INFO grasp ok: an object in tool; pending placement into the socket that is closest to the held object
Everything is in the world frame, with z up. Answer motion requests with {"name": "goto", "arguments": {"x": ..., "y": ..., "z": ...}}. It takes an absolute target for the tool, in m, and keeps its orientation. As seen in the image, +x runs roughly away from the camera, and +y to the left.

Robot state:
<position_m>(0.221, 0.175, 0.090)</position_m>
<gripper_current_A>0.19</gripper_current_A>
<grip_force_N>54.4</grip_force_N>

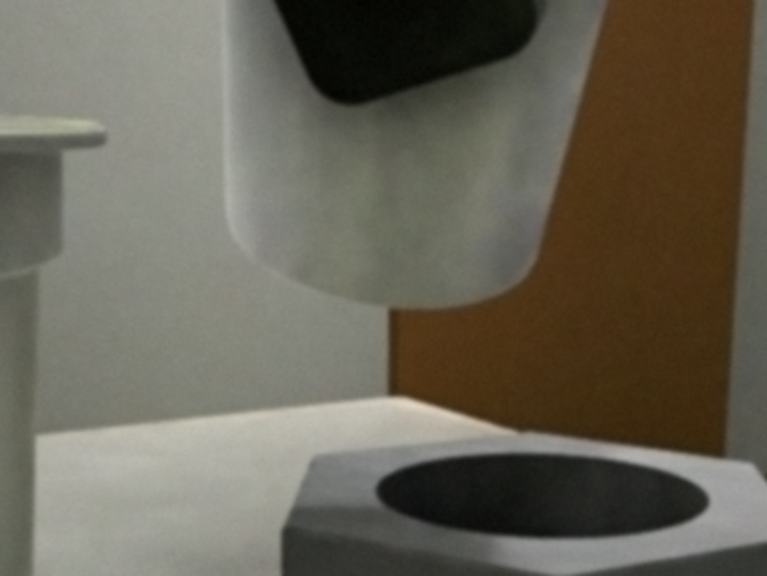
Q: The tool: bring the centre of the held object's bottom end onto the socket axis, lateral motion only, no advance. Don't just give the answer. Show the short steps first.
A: Now at (0.221, 0.175, 0.090)
Move by (-0.005, -0.019, 0.000)
x: 0.221 - 0.005 = 0.216
y: 0.175 - 0.019 = 0.156
z: 0.090 + 0.000 = 0.090
Answer: {"name": "goto", "arguments": {"x": 0.216, "y": 0.156, "z": 0.090}}
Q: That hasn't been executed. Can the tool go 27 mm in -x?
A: {"name": "goto", "arguments": {"x": 0.194, "y": 0.175, "z": 0.090}}
